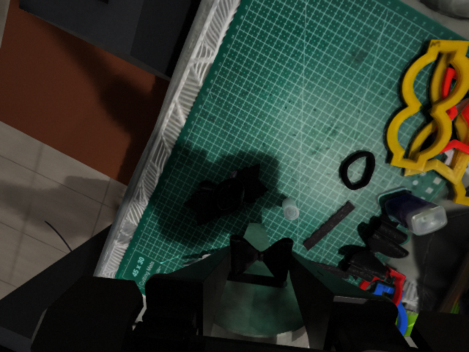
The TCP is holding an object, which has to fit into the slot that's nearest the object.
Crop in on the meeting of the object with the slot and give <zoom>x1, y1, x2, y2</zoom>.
<zoom>200, 190, 330, 320</zoom>
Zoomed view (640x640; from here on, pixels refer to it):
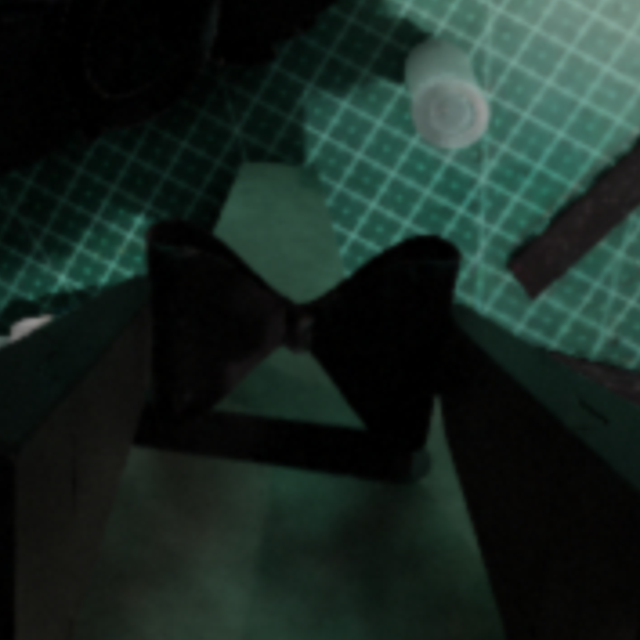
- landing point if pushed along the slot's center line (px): [286, 440]
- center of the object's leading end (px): [287, 423]
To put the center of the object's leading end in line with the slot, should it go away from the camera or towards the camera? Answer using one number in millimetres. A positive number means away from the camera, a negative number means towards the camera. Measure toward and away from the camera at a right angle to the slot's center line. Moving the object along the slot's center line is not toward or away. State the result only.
-0.8
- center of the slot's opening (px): [261, 440]
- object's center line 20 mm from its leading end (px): [296, 317]
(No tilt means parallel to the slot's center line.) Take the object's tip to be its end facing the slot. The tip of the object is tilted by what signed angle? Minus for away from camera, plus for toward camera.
-3°
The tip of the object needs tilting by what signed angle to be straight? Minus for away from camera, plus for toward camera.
+3°
